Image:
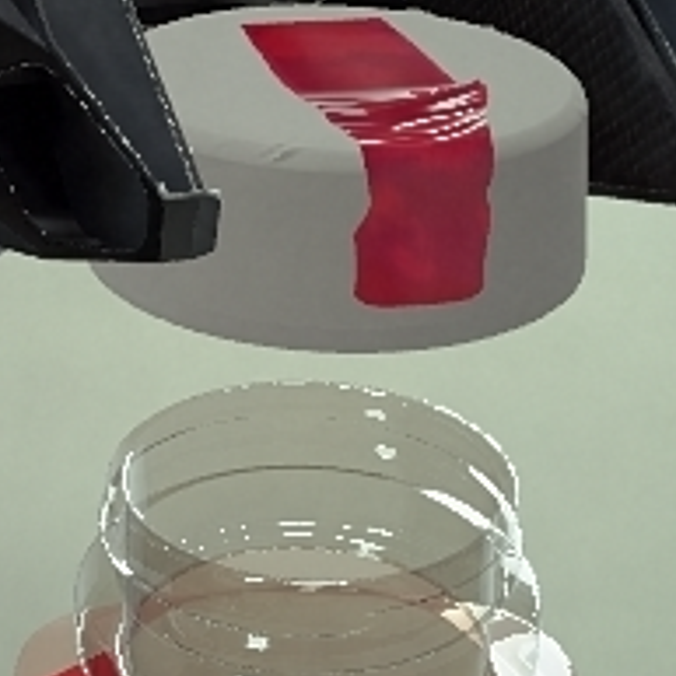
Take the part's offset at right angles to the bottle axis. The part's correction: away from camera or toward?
Away from the camera.
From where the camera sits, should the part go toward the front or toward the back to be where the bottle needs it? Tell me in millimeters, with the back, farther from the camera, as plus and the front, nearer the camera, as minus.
+1.6 mm
